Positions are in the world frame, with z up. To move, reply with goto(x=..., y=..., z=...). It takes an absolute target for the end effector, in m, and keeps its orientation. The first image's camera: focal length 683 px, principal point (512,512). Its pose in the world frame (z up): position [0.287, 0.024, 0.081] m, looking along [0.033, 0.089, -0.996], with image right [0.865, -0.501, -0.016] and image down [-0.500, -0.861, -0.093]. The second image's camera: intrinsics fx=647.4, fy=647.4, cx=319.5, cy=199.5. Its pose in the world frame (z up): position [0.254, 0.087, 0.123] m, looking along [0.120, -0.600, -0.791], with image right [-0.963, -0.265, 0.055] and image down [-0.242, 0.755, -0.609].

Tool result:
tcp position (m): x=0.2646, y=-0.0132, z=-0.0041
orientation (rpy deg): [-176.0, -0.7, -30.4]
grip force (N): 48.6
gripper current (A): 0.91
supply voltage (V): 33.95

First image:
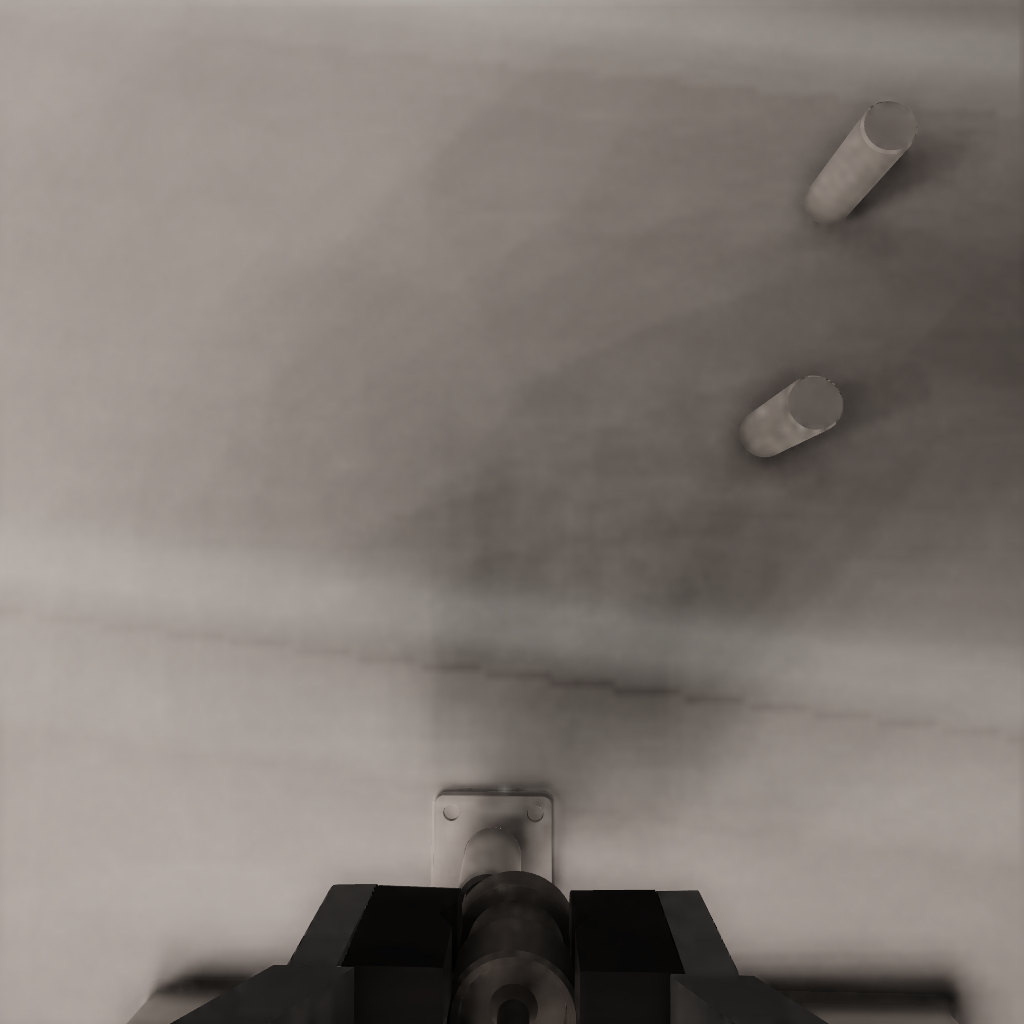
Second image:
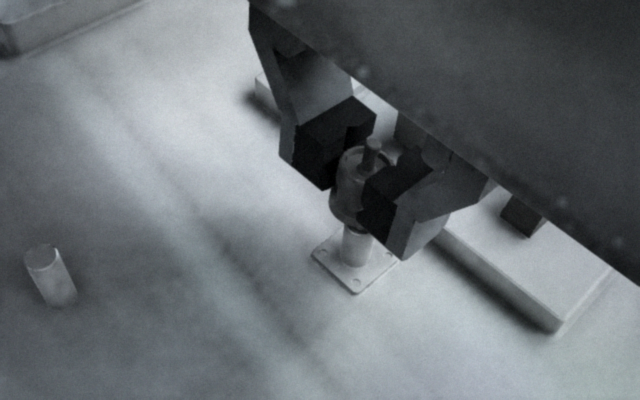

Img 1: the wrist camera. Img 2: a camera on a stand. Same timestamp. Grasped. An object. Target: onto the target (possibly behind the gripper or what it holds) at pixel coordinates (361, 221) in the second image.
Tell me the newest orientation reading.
[-176.0, -0.7, -30.4]
